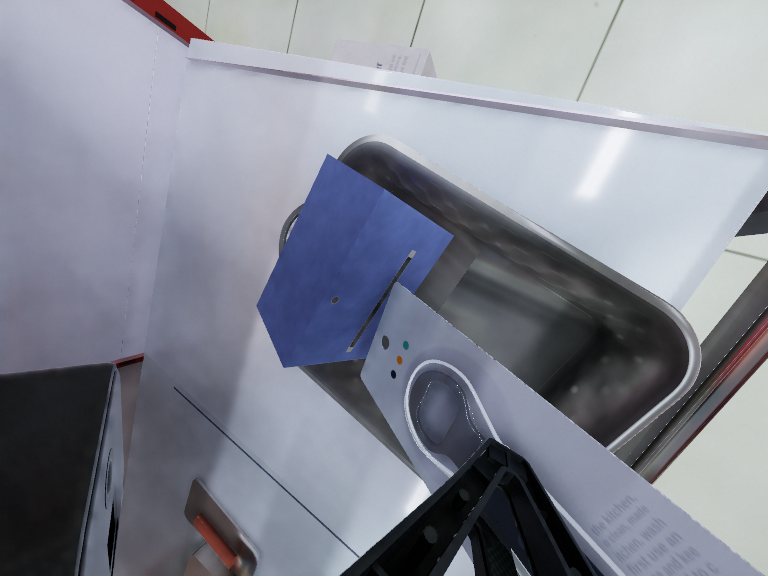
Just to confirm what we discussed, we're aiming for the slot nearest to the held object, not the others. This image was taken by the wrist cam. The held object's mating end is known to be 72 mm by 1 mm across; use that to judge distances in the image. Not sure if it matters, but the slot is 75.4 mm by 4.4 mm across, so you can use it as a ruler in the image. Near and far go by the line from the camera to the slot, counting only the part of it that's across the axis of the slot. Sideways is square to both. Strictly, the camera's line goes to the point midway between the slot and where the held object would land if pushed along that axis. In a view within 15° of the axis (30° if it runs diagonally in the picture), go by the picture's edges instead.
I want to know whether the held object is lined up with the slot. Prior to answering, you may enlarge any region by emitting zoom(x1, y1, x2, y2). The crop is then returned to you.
zoom(290, 200, 580, 490)
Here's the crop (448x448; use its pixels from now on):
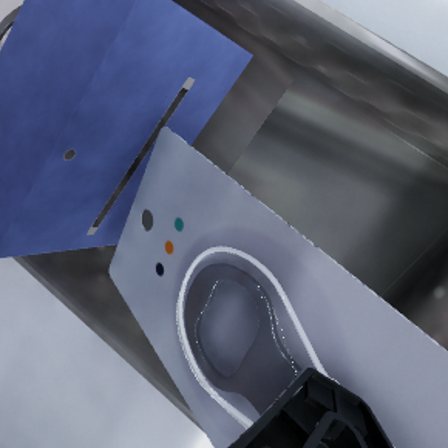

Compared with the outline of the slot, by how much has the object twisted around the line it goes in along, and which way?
Anticlockwise, 10°.

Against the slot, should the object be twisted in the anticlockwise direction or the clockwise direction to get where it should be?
clockwise

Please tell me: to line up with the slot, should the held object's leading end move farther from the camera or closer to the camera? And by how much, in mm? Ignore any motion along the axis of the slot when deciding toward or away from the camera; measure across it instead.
Closer, 1.4 mm

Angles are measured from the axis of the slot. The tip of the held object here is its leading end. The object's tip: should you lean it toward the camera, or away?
toward

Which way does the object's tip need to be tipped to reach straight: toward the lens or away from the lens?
Toward the lens, by 13°.

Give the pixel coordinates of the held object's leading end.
(133, 203)

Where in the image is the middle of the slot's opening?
(136, 162)

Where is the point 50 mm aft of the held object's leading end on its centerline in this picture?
(210, 297)

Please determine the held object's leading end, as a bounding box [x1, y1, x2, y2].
[109, 124, 162, 271]

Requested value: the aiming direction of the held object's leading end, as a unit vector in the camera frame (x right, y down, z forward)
[-0.50, -0.45, 0.74]

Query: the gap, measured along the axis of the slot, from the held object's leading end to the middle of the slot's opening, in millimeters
13.2 mm

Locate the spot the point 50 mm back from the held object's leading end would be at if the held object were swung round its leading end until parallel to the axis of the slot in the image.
(216, 306)

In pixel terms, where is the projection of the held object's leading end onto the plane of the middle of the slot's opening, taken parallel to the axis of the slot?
(116, 182)

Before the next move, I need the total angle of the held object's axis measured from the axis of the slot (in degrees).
13 degrees
